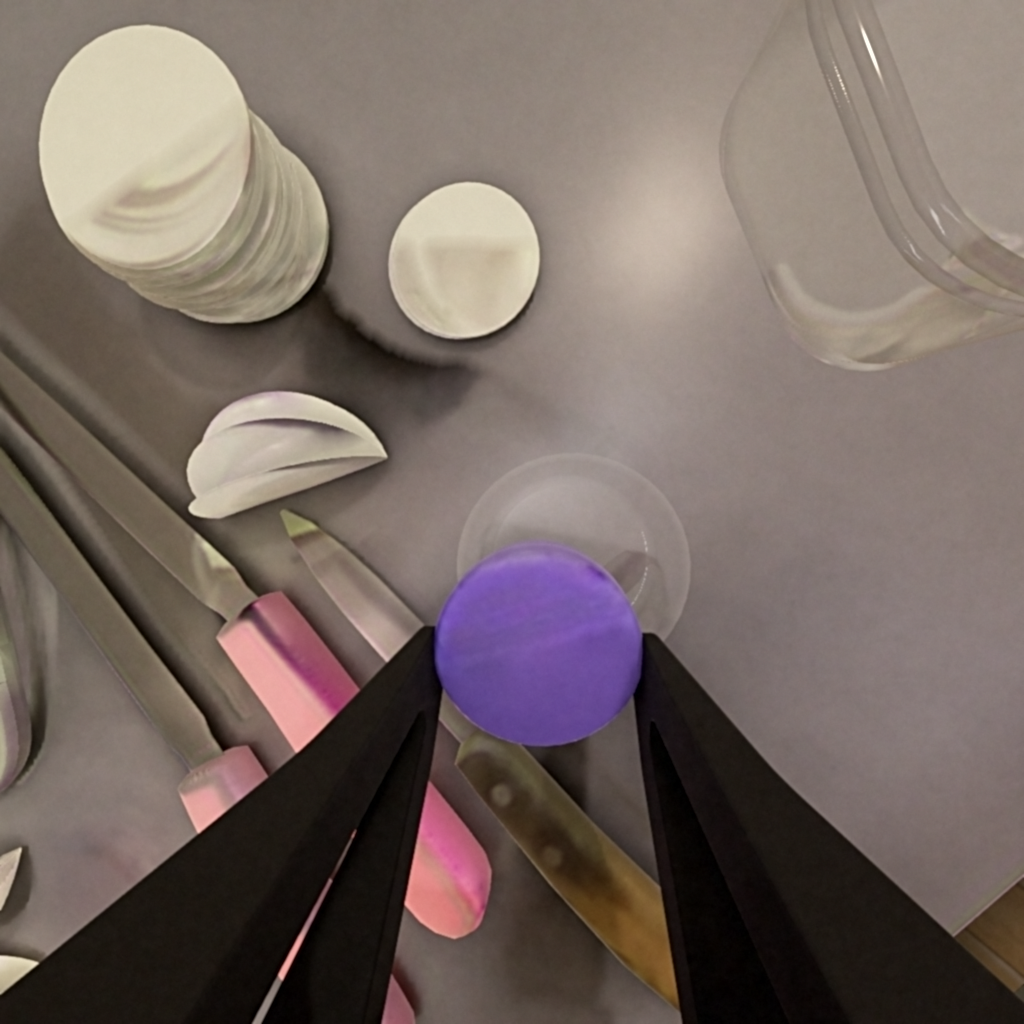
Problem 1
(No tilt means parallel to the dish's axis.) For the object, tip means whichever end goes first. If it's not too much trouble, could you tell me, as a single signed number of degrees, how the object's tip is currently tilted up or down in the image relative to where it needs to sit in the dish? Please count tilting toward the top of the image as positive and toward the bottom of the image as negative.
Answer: +5°
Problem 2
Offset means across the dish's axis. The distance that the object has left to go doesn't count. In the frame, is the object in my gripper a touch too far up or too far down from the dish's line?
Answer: down
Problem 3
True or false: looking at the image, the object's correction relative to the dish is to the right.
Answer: True
